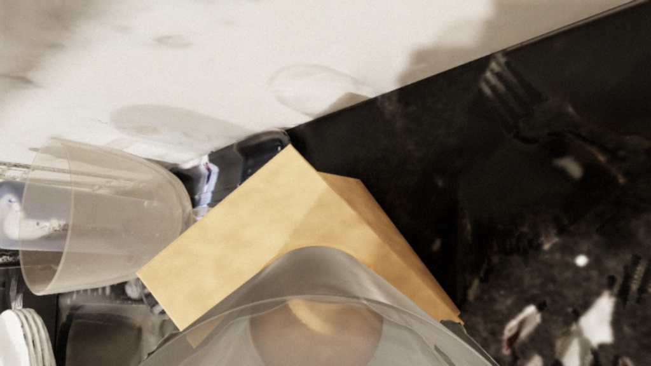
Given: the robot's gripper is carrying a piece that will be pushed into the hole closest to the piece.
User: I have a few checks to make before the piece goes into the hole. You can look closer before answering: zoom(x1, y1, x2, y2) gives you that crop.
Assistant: zoom(210, 66, 510, 366)
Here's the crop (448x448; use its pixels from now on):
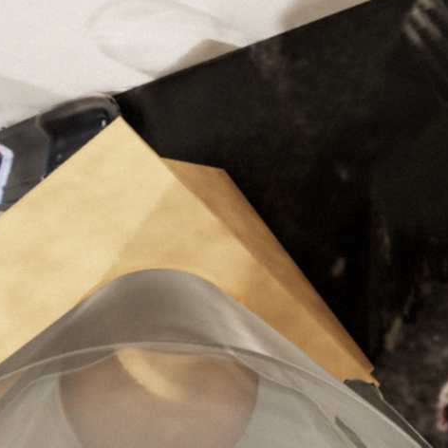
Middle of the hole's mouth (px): [160, 375]
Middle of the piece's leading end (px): [159, 376]
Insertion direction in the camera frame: [-0.01, 0.29, 0.96]
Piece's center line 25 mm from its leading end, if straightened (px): [157, 379]
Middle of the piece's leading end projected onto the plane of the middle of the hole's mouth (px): [159, 375]
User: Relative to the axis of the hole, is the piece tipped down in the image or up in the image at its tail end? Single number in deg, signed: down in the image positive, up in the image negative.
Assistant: +9
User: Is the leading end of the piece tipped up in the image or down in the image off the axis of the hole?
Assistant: Up
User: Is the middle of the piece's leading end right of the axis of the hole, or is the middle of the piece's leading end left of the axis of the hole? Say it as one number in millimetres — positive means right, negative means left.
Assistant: -0.4
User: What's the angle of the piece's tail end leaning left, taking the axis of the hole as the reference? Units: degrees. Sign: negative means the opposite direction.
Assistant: -1
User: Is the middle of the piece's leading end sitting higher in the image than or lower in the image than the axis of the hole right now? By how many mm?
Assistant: 0.1 mm higher
